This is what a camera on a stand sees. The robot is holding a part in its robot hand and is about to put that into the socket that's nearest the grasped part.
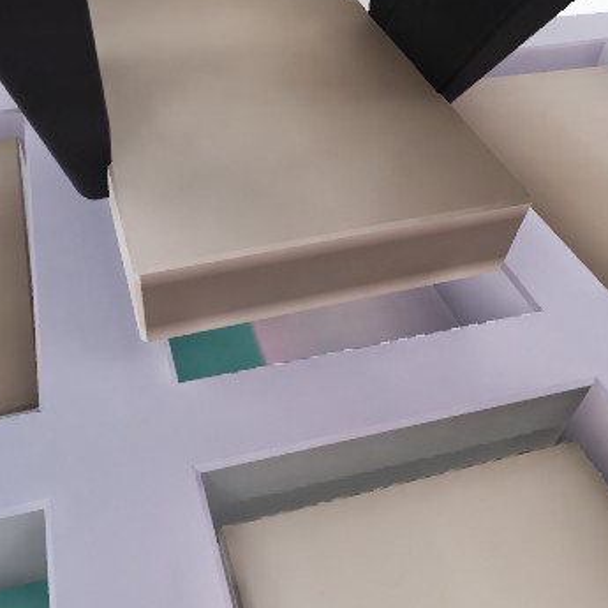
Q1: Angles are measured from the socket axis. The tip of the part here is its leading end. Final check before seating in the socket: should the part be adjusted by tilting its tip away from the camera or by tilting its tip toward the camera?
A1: It should be adjusted by tilting its tip 3° toward the camera.
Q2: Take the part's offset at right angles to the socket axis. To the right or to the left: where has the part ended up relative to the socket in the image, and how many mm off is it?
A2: To the left, 4.1 mm
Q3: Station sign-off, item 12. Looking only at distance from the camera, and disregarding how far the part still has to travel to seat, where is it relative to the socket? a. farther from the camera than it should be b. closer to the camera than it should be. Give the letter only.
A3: b
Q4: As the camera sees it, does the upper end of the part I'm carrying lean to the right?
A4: Yes
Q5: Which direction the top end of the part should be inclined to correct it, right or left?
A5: It should be inclined to the left.
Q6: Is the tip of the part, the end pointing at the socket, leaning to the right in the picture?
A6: No
